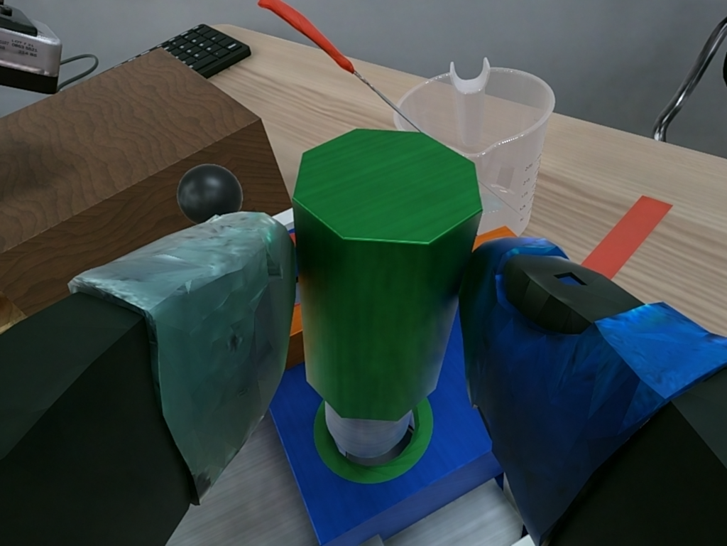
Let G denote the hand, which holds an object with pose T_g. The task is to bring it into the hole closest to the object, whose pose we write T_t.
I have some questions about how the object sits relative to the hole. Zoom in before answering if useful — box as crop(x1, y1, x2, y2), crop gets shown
crop(200, 176, 570, 546)
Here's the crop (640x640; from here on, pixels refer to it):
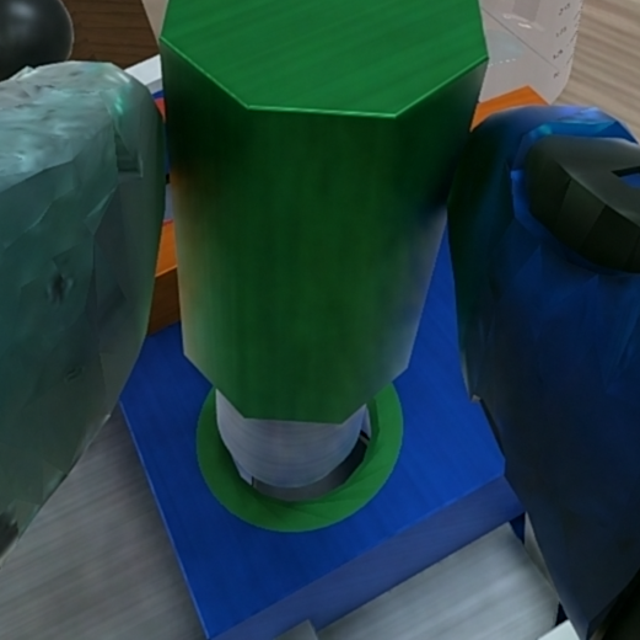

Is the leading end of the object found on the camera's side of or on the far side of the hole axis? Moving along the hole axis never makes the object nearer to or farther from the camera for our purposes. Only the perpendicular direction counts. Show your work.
Leading end at x=287, y=431, hole at x=297, y=425
Gap along the axis ≈ 6.1 mm
Pushed straight in, it lands at x=296, y=453
Its miss has a component of 24.7 px towards the camera
Scale that way ≈ 7.22 px/mm
Offset = 24.7 / 7.22 = 3.4 mm
Answer: camera's side

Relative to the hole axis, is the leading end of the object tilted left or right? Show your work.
Leading end at x=287, y=431
50 mm back along its center line: x=313, y=140
If it were straight, that would be at x=178, y=146
The difference has a component of 126.9 px right
At about 12.34 px/mm, that's 126.9 / 12.34 = 10.3 mm
Its upper end leans asin(10.3 / 50) = 12° that way, so its leading end points left
Answer: left

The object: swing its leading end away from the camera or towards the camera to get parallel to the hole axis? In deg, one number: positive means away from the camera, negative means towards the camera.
-4

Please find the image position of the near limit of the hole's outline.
x=324, y=496

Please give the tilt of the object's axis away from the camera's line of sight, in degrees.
27 deg

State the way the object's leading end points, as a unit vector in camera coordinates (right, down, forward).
[-0.04, 0.68, 0.73]

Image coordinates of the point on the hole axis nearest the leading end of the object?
x=289, y=403
